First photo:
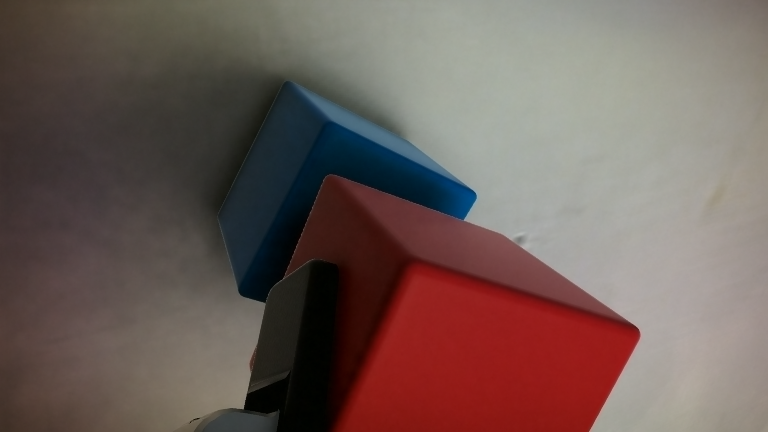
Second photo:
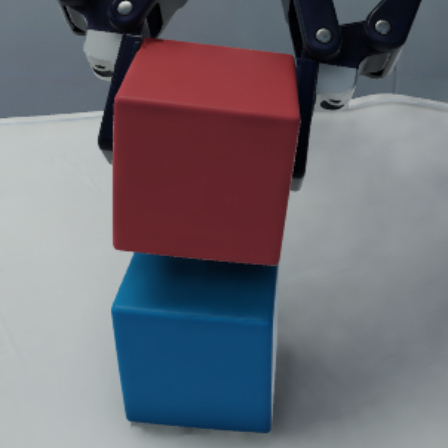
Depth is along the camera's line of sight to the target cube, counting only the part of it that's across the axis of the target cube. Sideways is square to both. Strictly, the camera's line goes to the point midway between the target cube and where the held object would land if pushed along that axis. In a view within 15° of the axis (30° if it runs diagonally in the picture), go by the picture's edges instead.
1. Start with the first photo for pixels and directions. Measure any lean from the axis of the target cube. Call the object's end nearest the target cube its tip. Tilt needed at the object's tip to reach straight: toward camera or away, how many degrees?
Toward, 6°
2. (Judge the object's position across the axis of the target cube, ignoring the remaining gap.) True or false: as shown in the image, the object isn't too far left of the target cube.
False
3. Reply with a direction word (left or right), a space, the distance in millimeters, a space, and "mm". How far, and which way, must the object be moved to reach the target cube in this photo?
right 4.3 mm
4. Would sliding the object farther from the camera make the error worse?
Yes
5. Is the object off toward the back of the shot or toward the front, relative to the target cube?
Toward the back
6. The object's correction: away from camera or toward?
Toward the camera.
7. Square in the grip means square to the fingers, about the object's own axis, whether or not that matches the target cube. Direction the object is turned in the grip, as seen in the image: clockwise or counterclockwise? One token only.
counterclockwise
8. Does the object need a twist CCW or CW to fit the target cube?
It needs a 5° twist CW.
